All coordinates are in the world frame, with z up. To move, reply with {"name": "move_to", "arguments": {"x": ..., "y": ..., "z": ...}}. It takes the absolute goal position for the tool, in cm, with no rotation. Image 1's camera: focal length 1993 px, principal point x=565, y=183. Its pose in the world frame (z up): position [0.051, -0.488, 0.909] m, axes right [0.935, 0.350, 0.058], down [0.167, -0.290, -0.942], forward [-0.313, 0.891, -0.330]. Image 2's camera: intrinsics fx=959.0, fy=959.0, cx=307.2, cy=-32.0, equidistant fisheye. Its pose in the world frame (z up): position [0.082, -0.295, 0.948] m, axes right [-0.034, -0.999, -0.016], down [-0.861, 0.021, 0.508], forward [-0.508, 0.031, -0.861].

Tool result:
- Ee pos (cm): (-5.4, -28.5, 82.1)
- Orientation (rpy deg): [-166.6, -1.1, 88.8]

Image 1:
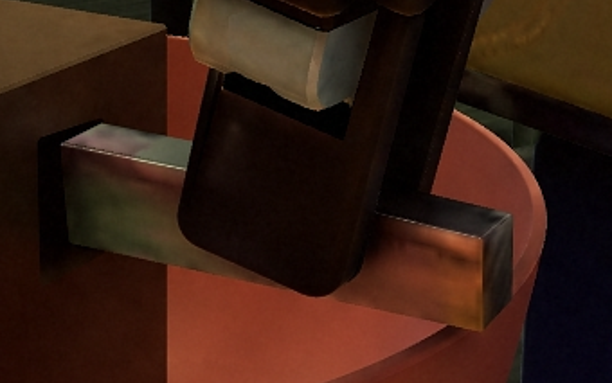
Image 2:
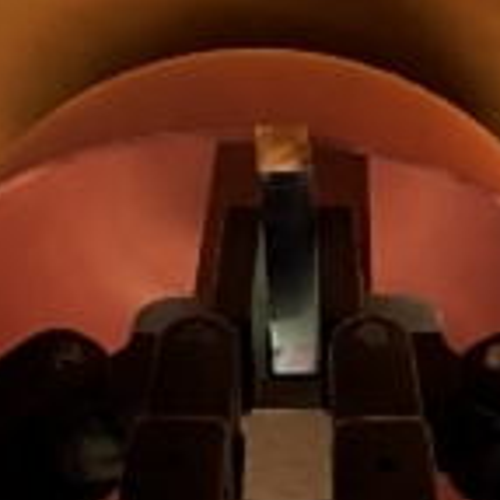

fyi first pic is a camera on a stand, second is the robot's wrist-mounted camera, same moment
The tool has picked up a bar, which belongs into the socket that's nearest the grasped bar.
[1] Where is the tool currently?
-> (-5.4, -28.5, 82.1)

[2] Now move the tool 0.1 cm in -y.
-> {"name": "move_to", "arguments": {"x": -5.4, "y": -28.6, "z": 82.1}}

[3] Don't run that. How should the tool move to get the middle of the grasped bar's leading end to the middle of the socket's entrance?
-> {"name": "move_to", "arguments": {"x": -5.6, "y": -28.5, "z": 81.8}}
